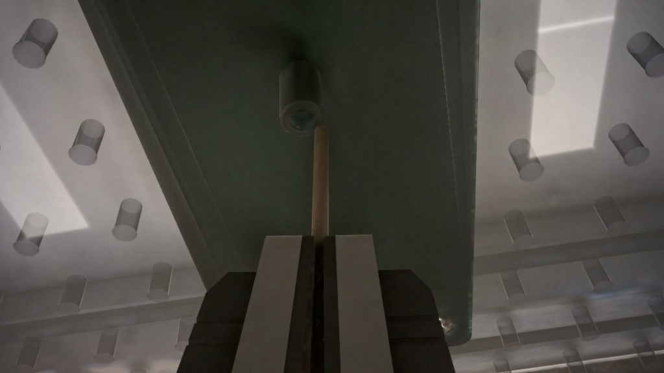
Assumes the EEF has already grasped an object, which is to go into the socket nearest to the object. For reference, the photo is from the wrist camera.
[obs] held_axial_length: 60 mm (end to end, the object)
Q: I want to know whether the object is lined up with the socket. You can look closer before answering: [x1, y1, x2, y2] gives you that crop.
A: [220, 90, 390, 260]
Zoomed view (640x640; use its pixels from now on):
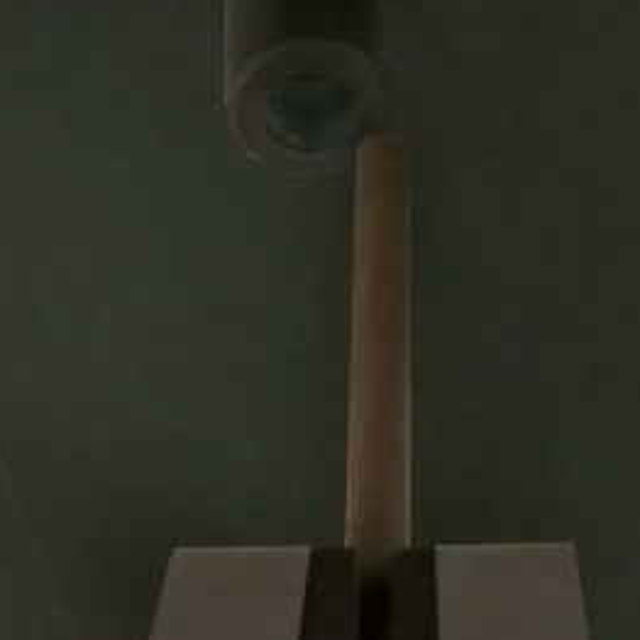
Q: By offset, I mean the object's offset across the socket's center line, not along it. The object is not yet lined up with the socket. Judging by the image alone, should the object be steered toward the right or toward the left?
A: Toward the left
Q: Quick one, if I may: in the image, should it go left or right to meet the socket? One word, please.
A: left
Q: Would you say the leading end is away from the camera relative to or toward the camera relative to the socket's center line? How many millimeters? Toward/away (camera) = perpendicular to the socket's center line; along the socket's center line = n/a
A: 1 mm away
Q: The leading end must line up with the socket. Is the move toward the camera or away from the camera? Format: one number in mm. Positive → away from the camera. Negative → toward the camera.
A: -1
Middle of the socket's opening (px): (311, 113)
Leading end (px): (383, 150)
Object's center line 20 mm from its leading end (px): (378, 447)
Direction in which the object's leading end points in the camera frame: [0.00, -0.67, 0.74]
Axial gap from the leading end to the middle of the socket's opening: 2 mm
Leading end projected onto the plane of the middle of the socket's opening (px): (380, 125)
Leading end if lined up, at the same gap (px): (312, 138)
